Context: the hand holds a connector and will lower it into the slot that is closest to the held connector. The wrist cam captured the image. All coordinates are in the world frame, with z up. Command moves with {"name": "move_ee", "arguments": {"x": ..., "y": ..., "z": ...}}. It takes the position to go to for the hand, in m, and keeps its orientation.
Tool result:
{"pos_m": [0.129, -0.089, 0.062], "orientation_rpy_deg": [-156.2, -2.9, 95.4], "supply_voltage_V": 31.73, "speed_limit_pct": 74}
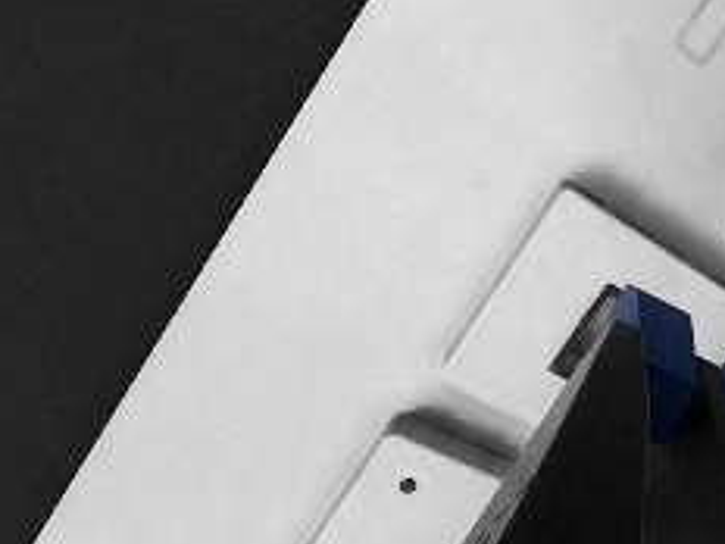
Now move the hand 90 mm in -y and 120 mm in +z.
{"name": "move_ee", "arguments": {"x": 0.129, "y": -0.179, "z": 0.182}}
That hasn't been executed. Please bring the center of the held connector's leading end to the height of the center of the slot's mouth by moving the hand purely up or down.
{"name": "move_ee", "arguments": {"x": 0.129, "y": -0.089, "z": 0.032}}
